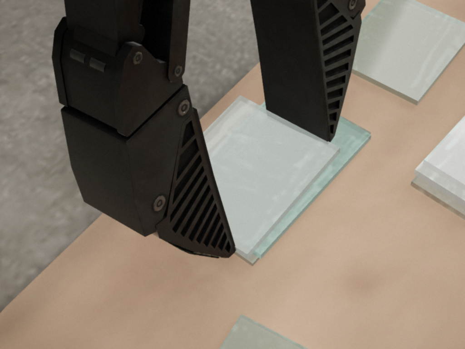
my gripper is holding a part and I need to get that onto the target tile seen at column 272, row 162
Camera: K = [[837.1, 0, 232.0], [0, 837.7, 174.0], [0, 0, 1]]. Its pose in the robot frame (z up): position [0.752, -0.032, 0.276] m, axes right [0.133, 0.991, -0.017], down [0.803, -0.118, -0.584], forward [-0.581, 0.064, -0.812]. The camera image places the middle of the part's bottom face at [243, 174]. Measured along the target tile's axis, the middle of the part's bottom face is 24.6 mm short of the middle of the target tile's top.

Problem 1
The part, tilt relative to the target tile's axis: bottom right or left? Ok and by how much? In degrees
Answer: 3 degrees right

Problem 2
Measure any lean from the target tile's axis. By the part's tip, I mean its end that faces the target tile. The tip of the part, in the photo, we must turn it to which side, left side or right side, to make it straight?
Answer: left

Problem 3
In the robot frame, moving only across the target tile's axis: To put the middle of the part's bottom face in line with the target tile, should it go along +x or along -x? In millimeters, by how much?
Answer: 21.6 mm -x

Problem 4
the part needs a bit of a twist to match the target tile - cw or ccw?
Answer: cw

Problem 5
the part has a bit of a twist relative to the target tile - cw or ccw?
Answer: ccw

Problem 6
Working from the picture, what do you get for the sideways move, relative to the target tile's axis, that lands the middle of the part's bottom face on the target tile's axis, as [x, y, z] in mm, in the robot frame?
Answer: [-21.6, 14.4, 0.0]

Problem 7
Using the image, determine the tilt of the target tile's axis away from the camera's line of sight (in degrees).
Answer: 37

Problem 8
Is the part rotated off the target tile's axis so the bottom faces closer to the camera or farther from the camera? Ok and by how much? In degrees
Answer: 2 degrees closer

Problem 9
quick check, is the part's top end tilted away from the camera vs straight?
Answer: yes

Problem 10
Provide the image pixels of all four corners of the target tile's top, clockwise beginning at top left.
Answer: [168, 192], [282, 82], [372, 134], [261, 256]

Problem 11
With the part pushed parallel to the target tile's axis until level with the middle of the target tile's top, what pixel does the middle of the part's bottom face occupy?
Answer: [244, 212]

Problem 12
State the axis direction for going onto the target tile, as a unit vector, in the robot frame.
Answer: [0.00, 0.00, -1.00]

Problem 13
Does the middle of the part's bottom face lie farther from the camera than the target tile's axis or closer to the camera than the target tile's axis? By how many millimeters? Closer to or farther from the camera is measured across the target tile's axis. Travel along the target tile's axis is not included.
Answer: 23.6 mm closer

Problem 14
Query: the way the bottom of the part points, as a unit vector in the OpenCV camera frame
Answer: [0.06, 0.62, 0.79]

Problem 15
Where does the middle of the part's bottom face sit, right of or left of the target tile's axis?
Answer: left

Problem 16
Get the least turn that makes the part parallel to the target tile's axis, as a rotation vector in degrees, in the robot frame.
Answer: [-2, 3, 0]

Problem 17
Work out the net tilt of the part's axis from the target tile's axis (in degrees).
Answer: 4
